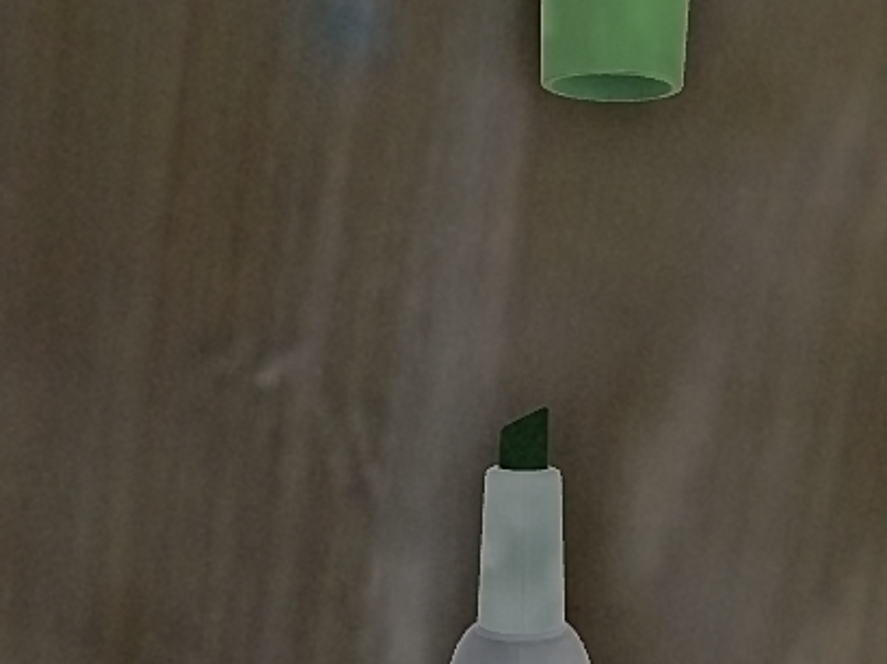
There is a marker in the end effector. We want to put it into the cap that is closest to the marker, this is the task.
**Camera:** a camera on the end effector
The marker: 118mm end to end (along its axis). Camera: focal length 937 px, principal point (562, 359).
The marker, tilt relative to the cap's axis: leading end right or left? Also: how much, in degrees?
0.9 deg left
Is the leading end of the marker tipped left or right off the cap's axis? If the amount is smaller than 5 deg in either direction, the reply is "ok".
ok
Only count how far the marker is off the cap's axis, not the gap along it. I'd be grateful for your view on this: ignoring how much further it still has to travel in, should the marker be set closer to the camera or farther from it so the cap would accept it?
farther
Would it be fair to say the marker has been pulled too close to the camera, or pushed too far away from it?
pulled
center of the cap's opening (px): (611, 87)
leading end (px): (532, 406)
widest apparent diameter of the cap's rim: 122 px
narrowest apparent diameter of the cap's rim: 26 px
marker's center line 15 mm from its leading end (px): (530, 548)
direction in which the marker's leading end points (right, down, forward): [0.02, -1.00, -0.01]
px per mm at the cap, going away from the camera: 2.0
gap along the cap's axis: 34.8 mm
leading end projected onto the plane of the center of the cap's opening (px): (542, 70)
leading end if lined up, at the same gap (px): (600, 400)
